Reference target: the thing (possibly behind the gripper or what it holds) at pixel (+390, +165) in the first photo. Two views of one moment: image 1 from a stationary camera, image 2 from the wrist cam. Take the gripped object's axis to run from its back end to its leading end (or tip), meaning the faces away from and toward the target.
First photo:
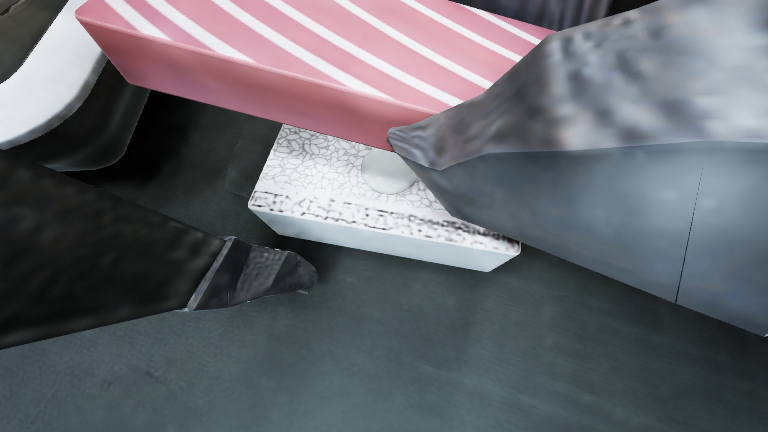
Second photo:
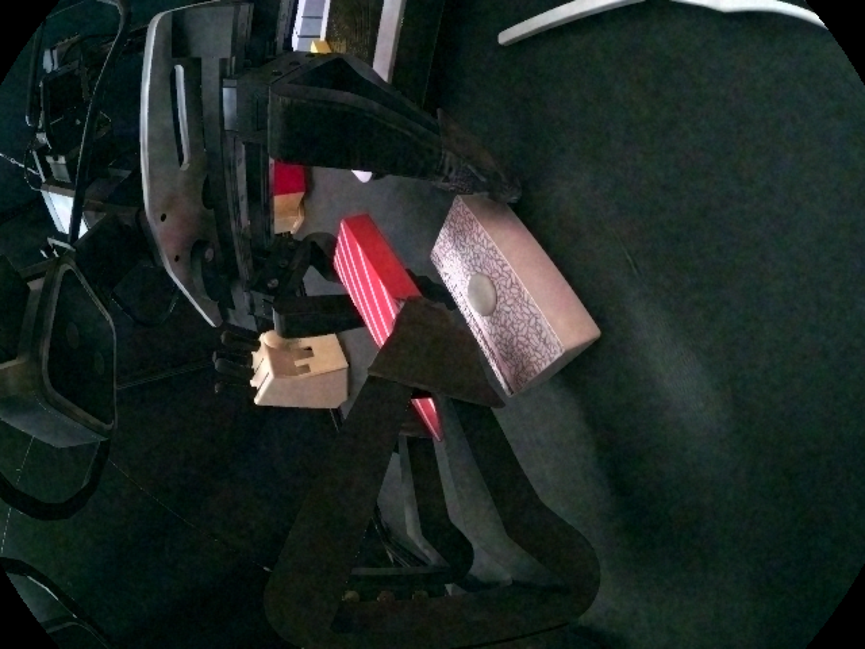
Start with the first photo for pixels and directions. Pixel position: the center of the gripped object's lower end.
[390, 92]

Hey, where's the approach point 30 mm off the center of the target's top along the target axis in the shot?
[391, 61]

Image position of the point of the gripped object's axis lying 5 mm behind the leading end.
[395, 66]

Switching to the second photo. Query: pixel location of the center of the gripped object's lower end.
[411, 316]

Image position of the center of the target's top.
[479, 295]

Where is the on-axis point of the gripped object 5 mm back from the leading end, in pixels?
[398, 321]

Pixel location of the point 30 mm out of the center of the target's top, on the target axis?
[402, 312]

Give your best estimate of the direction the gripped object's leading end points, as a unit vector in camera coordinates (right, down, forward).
[0.78, -0.32, 0.53]

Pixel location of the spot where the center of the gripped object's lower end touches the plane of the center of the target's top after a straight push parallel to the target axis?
[476, 301]

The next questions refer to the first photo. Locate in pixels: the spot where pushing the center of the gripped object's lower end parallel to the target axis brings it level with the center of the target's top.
[389, 175]

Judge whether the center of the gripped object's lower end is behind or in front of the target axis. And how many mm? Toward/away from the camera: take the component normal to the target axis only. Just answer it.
3 mm in front

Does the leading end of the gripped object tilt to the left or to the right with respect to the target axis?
Left

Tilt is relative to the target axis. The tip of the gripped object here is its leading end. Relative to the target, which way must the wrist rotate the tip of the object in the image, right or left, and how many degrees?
Right, 8 degrees
